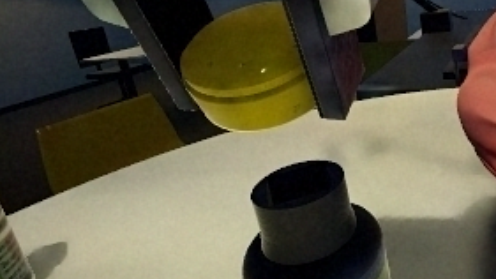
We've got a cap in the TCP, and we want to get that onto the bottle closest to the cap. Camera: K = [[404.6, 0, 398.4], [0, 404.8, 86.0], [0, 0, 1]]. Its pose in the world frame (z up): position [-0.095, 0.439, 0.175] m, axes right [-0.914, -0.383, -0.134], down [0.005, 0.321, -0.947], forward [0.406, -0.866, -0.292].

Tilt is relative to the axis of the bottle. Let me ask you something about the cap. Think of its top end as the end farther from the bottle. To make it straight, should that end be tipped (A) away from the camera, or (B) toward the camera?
A
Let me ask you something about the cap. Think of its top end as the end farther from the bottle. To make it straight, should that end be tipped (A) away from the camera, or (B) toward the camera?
A
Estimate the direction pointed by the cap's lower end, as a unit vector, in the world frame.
[0.18, -0.39, -0.90]
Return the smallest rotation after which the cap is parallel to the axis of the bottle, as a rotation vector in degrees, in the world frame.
[23, 10, 0]
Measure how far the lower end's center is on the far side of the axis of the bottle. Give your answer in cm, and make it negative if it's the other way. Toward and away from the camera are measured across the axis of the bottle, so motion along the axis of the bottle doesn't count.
-0.96
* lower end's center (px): [271, 79]
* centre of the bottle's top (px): [298, 182]
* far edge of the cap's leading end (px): [259, 44]
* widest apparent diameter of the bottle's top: 97 px
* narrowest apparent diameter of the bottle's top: 43 px
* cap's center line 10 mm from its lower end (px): [259, 52]
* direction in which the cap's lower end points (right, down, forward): [0.11, 0.73, 0.68]
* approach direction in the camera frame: [0.13, 0.95, 0.29]
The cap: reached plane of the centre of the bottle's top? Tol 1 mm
no
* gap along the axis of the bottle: 3.92 cm
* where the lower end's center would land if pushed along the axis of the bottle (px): [299, 196]
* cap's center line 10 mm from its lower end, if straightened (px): [263, 45]
